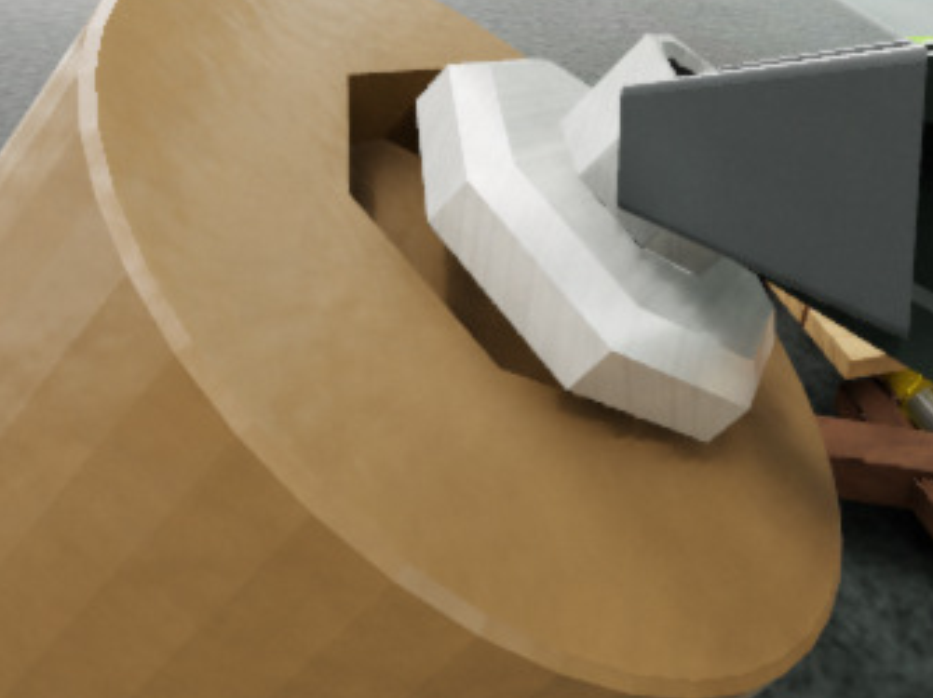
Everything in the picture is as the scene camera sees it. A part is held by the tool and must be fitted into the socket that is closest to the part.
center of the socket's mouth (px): (535, 219)
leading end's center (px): (584, 243)
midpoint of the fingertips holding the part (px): (663, 145)
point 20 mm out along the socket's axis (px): (647, 101)
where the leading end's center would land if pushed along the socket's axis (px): (565, 262)
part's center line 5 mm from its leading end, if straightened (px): (613, 213)
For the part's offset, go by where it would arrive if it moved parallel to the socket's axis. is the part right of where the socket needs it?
yes
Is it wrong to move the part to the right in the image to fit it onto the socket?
Yes
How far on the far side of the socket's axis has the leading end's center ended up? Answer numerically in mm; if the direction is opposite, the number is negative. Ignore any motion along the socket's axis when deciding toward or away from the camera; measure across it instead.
-2.2
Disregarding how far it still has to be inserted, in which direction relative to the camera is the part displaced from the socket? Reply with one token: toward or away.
toward
